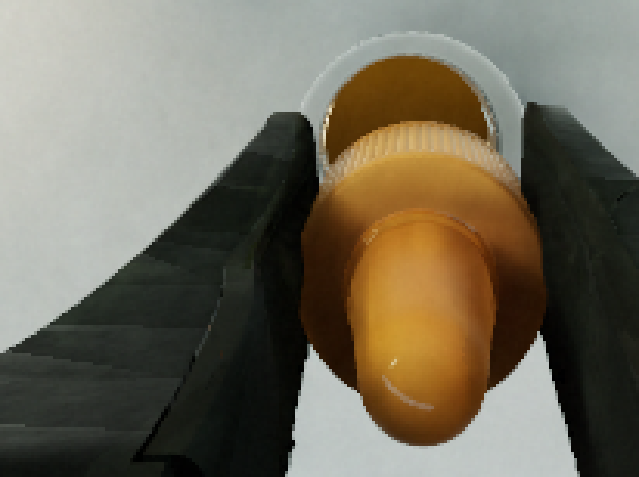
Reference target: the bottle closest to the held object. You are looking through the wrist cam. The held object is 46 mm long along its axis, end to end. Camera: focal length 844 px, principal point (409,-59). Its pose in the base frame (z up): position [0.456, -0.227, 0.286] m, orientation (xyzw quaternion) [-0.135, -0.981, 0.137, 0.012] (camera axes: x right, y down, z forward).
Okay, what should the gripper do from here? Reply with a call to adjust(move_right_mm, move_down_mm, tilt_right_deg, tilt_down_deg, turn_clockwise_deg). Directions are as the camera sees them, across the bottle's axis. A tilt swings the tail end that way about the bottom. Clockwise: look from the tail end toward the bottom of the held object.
adjust(-2.1, -13.4, 0, -14, 0)
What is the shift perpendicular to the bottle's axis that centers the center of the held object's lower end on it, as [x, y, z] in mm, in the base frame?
[-1.6, -13.4, 0.0]
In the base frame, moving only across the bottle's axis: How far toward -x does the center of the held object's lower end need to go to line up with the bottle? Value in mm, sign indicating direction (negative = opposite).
2
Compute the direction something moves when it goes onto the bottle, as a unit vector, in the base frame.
[0.00, 0.00, -1.00]
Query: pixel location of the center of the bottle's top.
(407,137)
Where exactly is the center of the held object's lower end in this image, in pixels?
(420,232)
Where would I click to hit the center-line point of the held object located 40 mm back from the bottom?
(422,367)
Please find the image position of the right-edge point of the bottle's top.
(489,137)
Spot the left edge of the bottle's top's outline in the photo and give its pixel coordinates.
(324,137)
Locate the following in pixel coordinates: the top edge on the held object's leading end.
(420,120)
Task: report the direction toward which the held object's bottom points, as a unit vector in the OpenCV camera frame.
[0.01, 0.04, 1.00]
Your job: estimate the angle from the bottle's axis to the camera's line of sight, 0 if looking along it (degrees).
3°
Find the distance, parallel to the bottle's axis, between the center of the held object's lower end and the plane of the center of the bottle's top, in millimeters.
Hard to tell from nearly end-on: about 9 to 23 mm. A side view would help.
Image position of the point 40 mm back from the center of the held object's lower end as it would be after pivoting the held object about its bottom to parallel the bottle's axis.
(420,259)
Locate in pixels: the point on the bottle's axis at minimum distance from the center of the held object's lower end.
(405,133)
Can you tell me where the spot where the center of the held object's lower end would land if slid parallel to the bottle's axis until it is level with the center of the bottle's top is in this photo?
(420,228)
